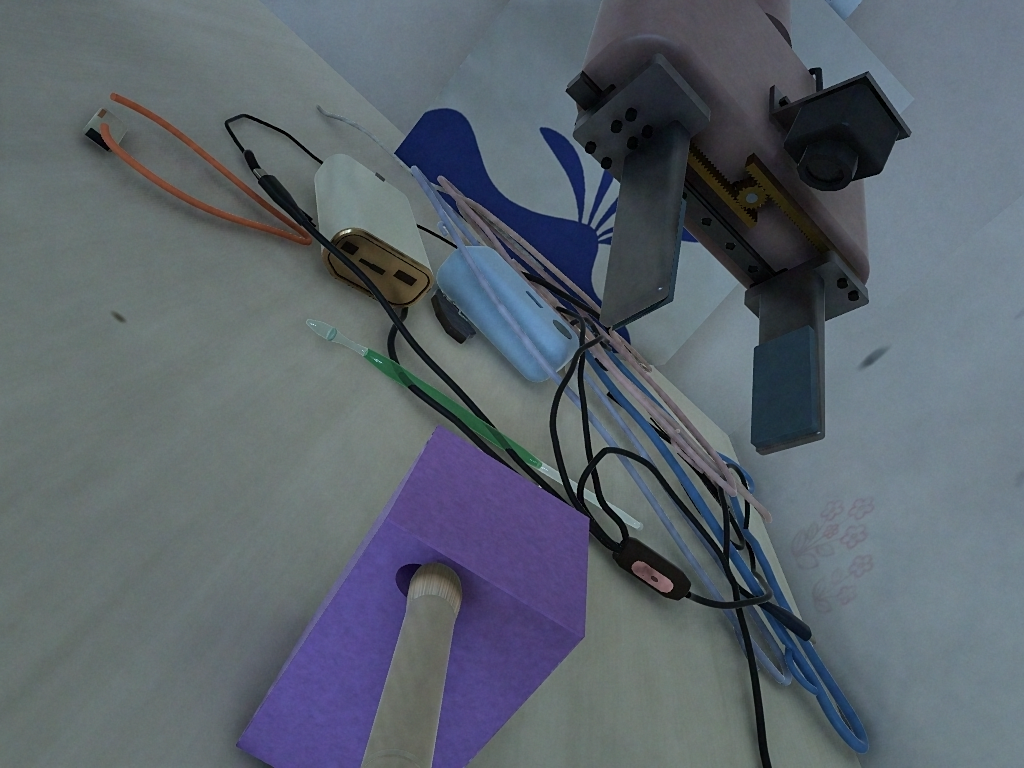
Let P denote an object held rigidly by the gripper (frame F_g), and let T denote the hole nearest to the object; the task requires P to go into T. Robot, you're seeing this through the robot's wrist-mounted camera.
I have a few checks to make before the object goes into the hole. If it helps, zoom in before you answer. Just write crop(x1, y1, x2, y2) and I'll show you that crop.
crop(330, 530, 550, 750)
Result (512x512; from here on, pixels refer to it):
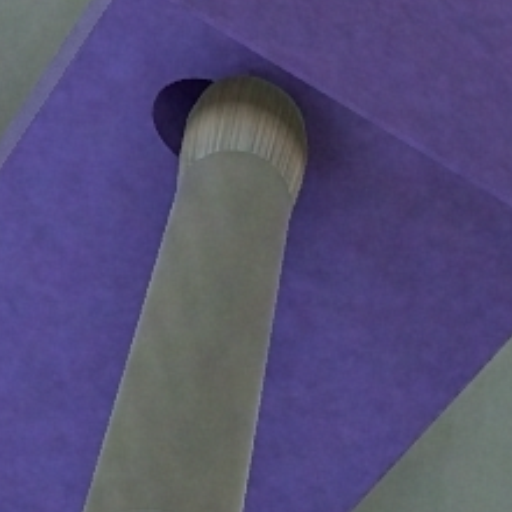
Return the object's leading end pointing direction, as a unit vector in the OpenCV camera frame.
[0.01, -0.25, 0.97]
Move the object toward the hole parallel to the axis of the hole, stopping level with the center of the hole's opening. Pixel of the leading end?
(256, 101)
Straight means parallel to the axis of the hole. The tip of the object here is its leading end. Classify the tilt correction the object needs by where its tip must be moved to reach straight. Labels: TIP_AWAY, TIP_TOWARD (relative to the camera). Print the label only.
TIP_TOWARD
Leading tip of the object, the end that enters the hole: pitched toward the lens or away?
Away
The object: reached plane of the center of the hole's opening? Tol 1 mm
yes
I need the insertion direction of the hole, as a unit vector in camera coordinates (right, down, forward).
[0.13, -0.36, 0.92]
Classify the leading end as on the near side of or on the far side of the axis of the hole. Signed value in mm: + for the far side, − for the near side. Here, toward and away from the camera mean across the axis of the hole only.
-4.3
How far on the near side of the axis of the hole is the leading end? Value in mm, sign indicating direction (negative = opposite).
4.3
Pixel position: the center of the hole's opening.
(212, 128)
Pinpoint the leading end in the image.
(254, 107)
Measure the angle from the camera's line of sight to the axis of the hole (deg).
41.2 degrees
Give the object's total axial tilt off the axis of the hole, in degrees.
9.8 degrees
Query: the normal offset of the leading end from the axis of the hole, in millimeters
5.0 mm
